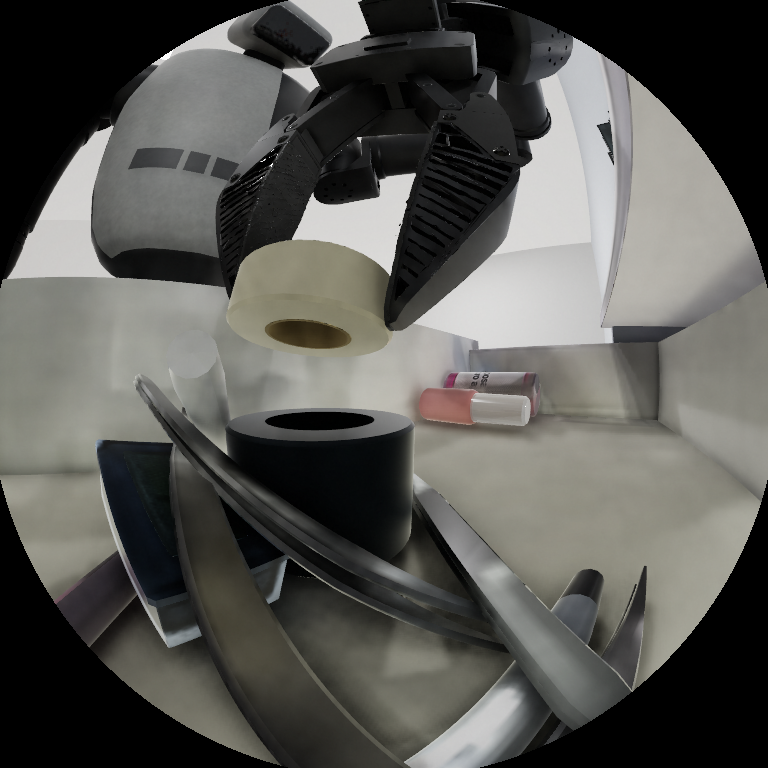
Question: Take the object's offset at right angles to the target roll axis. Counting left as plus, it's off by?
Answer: 3.3 mm

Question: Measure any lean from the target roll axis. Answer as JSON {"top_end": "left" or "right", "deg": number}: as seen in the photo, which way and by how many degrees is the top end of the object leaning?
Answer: {"top_end": "right", "deg": 6}

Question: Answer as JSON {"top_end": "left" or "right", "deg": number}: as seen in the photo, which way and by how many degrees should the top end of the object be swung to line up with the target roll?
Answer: {"top_end": "left", "deg": 6}

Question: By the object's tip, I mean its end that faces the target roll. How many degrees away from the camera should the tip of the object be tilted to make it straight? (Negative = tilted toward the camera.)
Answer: 10°

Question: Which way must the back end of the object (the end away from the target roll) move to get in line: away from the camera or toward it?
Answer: Toward it
